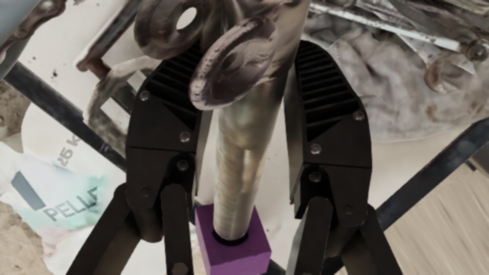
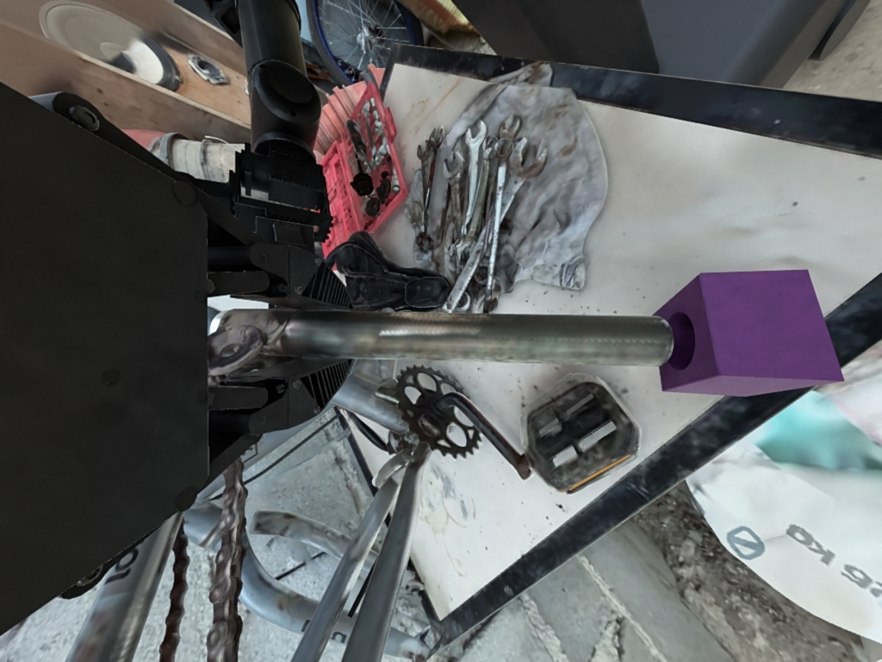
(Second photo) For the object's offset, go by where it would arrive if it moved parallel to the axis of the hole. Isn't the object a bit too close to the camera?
Yes

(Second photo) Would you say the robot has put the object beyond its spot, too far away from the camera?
No

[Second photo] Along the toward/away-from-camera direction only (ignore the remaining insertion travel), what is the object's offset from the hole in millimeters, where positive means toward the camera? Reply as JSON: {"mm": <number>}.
{"mm": 2}

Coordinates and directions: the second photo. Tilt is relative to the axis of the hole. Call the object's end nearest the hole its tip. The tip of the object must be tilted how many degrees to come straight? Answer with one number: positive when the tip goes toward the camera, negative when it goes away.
+11°

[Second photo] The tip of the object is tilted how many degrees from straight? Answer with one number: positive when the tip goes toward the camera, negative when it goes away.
-11°
